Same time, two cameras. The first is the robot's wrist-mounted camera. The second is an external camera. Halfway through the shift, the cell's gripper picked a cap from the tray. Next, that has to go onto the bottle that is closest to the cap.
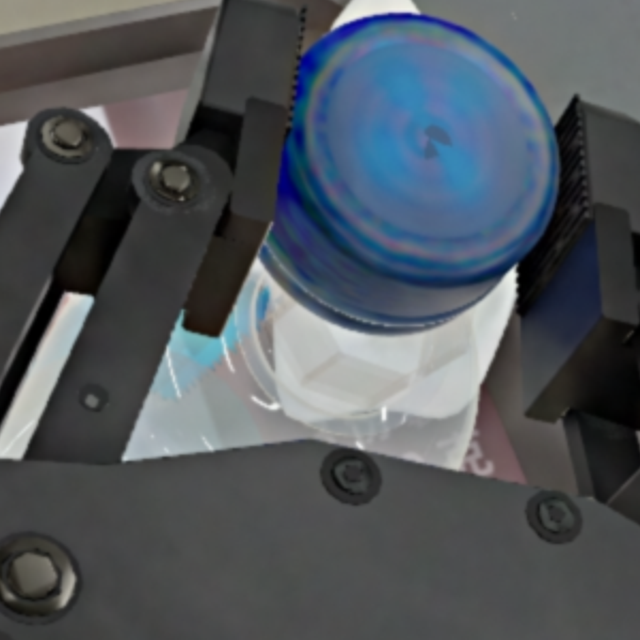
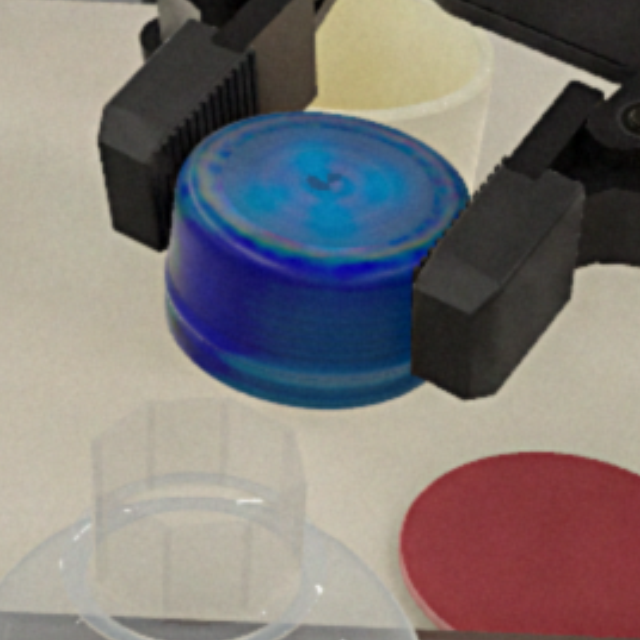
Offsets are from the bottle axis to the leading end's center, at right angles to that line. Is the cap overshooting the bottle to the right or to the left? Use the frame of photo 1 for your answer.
left
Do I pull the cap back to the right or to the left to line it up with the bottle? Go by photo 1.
right
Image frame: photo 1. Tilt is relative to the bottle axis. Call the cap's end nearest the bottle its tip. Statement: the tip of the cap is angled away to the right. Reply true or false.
true
